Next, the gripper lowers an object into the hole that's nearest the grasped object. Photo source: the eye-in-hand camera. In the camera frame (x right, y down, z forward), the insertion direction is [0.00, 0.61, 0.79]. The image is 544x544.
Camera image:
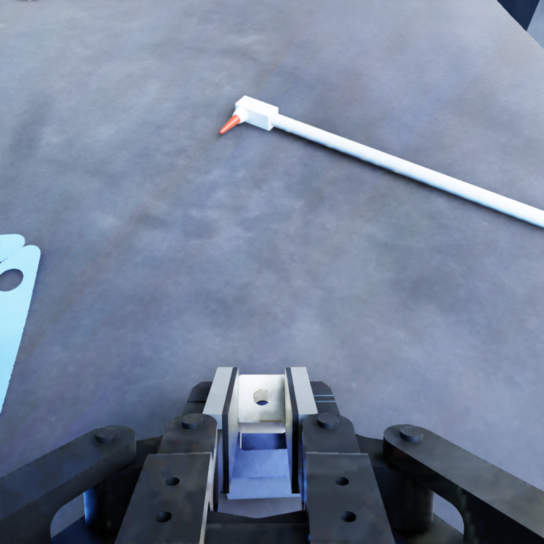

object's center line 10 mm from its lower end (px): [261, 399]
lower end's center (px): [262, 410]
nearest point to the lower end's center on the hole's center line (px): [264, 418]
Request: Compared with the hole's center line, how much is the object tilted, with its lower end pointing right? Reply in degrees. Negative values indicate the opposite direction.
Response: +0.2
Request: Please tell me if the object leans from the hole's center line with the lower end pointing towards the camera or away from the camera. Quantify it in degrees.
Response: away, 1.1°
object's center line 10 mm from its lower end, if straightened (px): [262, 398]
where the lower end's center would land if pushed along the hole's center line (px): [262, 417]
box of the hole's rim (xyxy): [240, 400, 290, 450]
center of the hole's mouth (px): [264, 424]
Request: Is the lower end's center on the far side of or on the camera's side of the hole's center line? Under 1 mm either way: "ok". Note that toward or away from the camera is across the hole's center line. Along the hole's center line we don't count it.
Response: far side
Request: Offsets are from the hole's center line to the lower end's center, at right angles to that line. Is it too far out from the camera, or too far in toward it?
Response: Too far out from the camera, 3 mm.
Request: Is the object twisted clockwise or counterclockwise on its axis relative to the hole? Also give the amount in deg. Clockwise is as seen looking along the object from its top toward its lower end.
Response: clockwise, 2.3°
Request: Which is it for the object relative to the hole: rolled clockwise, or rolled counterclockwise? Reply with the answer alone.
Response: clockwise
